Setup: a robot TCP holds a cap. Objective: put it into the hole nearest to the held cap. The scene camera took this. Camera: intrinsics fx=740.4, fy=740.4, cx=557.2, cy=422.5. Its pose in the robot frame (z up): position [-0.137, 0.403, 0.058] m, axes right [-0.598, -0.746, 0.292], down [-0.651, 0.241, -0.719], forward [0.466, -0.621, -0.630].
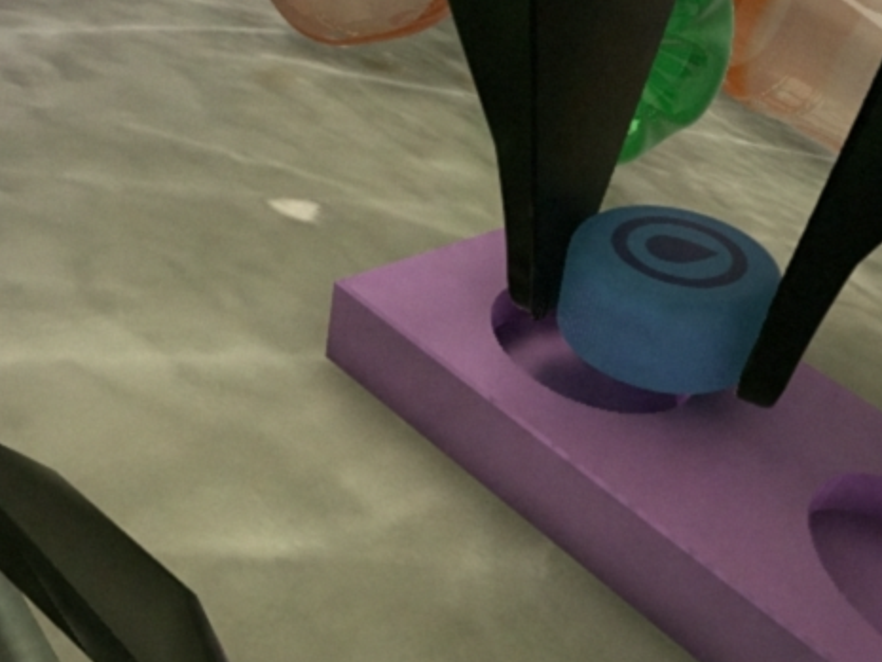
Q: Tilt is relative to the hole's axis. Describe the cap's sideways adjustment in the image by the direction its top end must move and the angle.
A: Right, 9°

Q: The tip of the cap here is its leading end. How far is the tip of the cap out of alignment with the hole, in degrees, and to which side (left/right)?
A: 9 degrees, right

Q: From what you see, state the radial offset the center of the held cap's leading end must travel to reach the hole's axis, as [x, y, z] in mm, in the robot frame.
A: [4.6, 8.1, 0.0]

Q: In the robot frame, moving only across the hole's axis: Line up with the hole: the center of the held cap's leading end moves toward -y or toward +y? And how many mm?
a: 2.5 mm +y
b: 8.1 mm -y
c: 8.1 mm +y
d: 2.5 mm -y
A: c

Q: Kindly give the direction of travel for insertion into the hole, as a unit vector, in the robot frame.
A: [0.00, 0.00, -1.00]

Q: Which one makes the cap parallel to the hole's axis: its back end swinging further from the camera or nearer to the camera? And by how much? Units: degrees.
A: Further, 4 degrees

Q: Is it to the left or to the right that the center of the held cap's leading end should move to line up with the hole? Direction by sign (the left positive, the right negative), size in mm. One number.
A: 8.3

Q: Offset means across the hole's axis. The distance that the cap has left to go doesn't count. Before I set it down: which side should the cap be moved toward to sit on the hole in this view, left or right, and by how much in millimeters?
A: Left, 8.3 millimeters

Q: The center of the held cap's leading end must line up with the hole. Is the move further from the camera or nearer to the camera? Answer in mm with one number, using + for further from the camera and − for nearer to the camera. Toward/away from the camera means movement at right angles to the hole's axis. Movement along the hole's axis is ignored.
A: -4.1

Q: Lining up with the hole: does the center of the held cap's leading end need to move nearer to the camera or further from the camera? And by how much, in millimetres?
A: Nearer, 4.1 mm

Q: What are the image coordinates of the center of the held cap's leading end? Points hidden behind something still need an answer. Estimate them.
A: [658, 327]

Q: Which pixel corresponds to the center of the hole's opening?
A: [596, 339]

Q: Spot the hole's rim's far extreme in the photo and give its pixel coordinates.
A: [620, 292]

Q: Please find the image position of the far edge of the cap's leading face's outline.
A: [676, 279]

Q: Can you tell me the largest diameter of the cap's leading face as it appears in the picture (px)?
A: 207 px

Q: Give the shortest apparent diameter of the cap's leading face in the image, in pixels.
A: 113 px

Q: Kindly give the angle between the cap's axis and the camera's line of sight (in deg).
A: 57 degrees

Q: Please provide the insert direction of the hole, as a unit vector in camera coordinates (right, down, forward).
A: [-0.29, 0.72, 0.63]

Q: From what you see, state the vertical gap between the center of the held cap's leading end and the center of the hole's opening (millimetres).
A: 4.1 mm

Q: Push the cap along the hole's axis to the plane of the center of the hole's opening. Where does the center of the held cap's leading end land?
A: [649, 347]

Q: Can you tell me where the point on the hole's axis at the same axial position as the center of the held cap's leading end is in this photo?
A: [605, 318]
